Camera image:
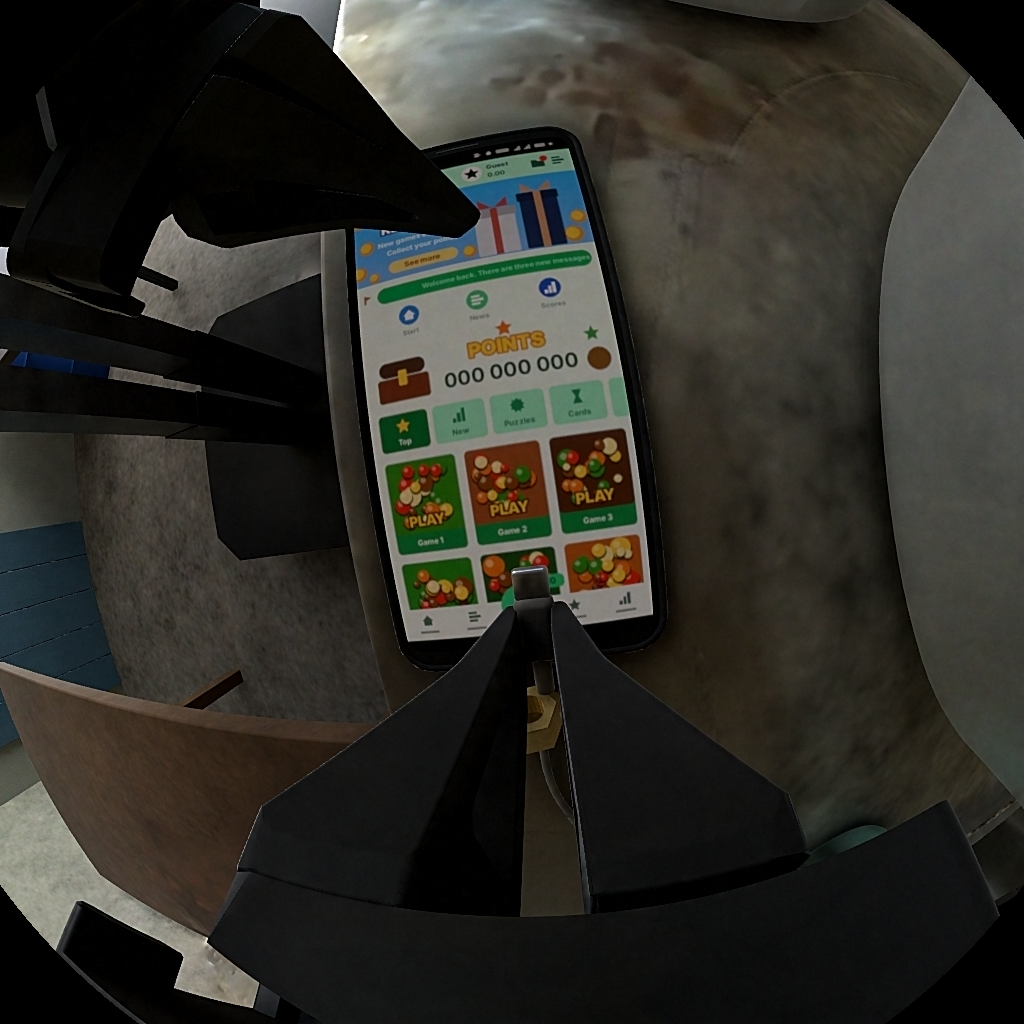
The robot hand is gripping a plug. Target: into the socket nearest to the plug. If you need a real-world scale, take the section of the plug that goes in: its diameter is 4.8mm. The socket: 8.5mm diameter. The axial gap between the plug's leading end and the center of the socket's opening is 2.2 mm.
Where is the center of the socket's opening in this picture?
[528, 709]
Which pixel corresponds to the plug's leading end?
[545, 688]
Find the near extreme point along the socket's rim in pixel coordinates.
[531, 722]
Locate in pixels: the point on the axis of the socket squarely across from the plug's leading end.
[526, 705]
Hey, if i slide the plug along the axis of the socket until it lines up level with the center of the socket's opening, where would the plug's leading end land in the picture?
[546, 693]
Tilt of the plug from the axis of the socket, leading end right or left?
Left
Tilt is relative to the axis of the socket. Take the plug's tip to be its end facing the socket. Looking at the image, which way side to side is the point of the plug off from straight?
Left
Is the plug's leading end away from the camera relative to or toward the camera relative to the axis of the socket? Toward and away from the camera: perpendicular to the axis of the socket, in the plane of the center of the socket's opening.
Away
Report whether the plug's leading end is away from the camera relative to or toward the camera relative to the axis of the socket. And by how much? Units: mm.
3.2 mm away
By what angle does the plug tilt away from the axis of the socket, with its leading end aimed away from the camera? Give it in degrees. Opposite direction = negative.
-14
